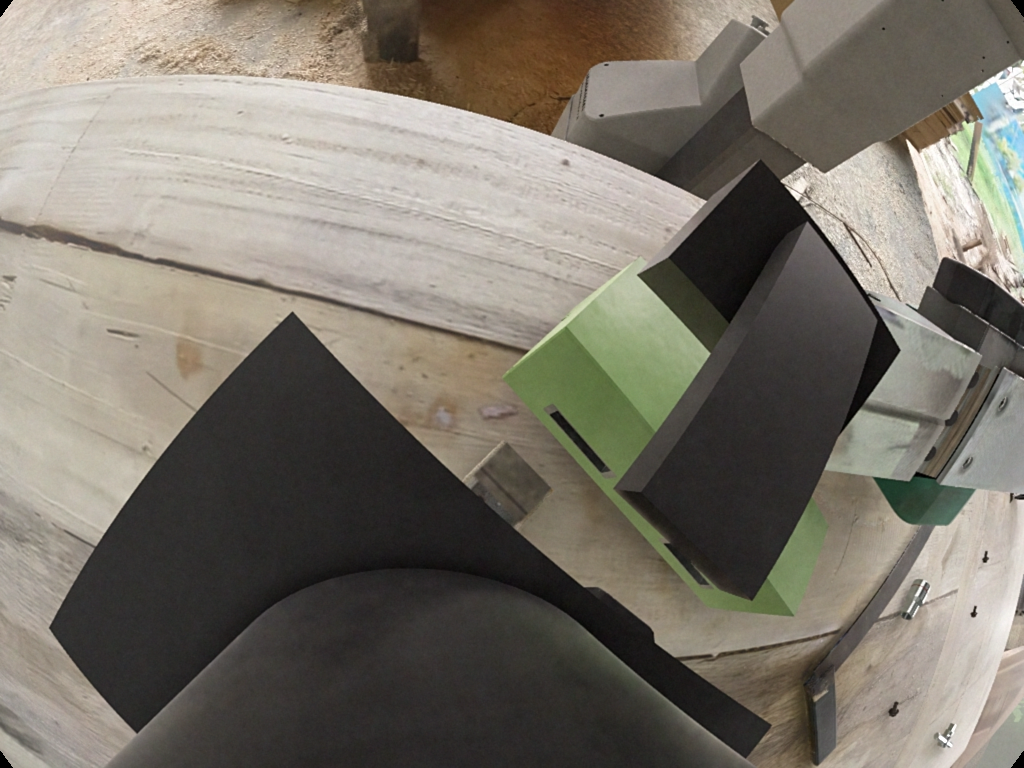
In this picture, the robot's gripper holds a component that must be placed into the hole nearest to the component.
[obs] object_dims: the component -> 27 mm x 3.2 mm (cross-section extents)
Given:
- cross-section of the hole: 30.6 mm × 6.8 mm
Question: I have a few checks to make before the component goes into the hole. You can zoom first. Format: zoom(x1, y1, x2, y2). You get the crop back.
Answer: zoom(440, 370, 660, 590)
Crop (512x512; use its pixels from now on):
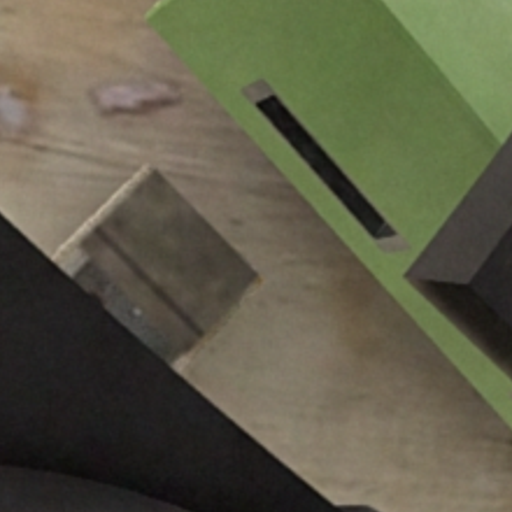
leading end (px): x=205, y=222
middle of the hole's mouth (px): x=326, y=169
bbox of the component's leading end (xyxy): [145, 160, 266, 281]
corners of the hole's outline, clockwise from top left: x=253, y=103, x=274, y=93, x=398, y=235, x=374, y=239
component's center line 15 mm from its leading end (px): x=142, y=287
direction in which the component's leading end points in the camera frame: [0.67, -0.62, 0.40]
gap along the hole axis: 15.9 mm
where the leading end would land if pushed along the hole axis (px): x=264, y=156

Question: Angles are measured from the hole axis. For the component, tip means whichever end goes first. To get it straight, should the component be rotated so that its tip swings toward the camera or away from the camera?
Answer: Away from the camera

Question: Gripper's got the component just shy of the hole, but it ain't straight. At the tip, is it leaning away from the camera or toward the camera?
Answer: Toward

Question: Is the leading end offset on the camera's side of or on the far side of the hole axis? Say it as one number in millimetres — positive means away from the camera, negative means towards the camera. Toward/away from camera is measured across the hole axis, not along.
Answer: 10.7

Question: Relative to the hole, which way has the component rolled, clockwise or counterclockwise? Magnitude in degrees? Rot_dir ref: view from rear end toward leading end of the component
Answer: 6° counterclockwise

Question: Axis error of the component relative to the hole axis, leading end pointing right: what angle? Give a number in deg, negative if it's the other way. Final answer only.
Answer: 1
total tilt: 4°
